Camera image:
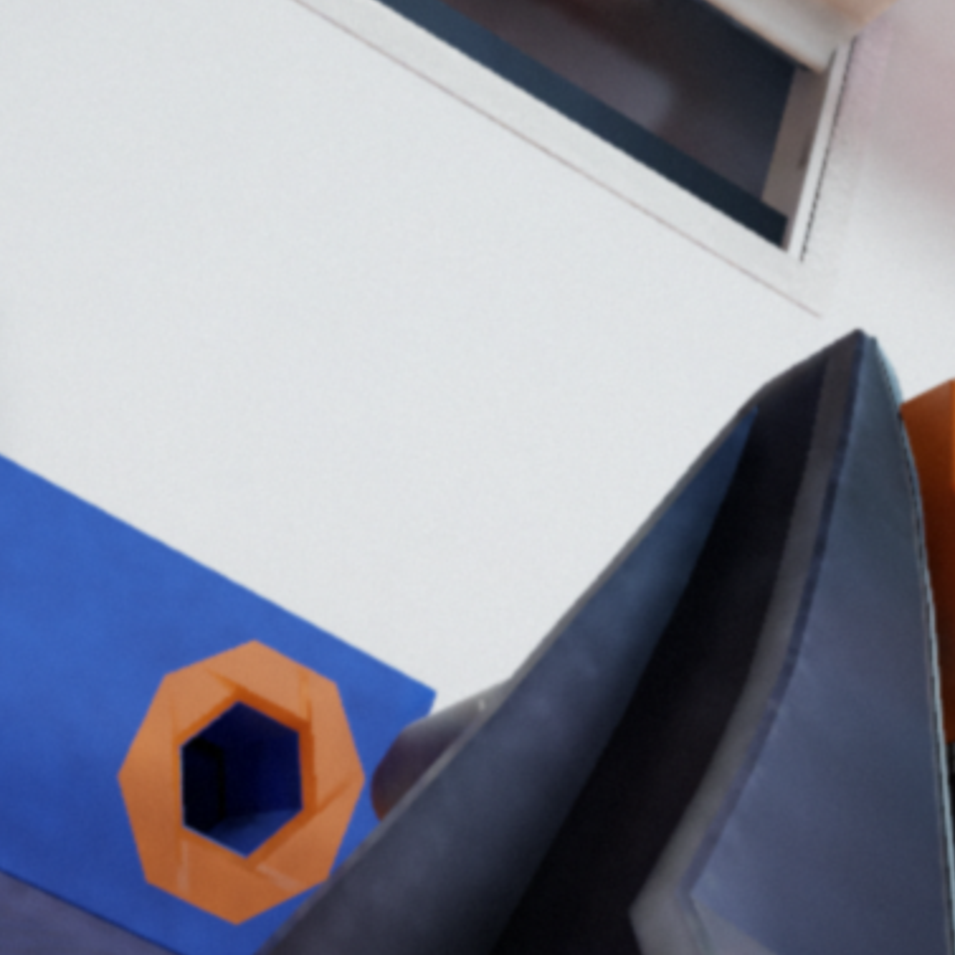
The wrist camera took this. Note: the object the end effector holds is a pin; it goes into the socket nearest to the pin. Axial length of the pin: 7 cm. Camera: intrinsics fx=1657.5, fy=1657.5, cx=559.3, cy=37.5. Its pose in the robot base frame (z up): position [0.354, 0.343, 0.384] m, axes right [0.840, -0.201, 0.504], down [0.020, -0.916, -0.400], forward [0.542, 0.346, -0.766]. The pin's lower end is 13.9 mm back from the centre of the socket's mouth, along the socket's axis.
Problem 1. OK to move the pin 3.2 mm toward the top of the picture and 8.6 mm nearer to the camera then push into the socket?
Not yet. Tilt the pin's rear end 10° toward the bottom of the picture and 14° nearer to the camera, pivoting on its leading end. Then make that move, and slide it straight in.
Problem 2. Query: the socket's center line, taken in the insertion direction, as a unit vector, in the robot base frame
[0.00, 0.00, -1.00]
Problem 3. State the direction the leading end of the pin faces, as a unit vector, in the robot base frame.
[-0.25, -0.15, -0.96]
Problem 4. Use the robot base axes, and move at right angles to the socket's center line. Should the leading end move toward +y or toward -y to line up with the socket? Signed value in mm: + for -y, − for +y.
-4.0
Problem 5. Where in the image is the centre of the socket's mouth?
(245, 777)
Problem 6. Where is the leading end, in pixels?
(398, 796)
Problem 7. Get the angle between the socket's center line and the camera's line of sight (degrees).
21°
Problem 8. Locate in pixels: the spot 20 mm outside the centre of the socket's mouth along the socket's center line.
(333, 763)
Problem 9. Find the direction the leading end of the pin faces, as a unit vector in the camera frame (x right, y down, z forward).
[-0.66, 0.51, 0.55]
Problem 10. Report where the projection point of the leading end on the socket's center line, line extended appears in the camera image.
(304, 768)
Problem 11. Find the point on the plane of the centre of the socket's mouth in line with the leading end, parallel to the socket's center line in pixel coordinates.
(334, 803)
